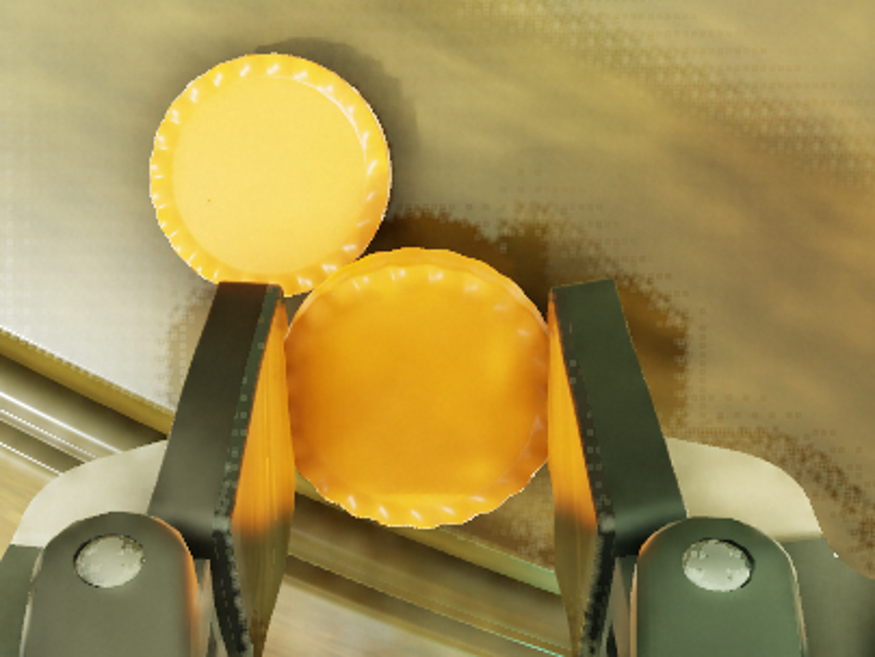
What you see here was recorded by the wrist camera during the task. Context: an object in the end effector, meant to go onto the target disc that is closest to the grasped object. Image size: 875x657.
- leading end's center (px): (418, 380)
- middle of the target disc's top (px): (266, 176)
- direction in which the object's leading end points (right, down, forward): [0.00, -0.24, 0.97]
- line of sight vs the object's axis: 24 degrees

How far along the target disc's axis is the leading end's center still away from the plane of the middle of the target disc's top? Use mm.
Hard to tell when looking along the axis: probably 12 to 26 mm. A side view would settle it.
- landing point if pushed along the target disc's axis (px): (419, 349)

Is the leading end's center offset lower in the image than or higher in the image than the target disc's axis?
lower

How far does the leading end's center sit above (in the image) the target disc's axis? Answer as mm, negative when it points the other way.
-22.6

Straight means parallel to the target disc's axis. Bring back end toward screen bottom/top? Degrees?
Toward screen top, 10°

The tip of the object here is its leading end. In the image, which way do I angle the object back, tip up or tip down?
Tip down

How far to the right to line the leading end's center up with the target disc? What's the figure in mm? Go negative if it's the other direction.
-19.8
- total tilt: 10 degrees
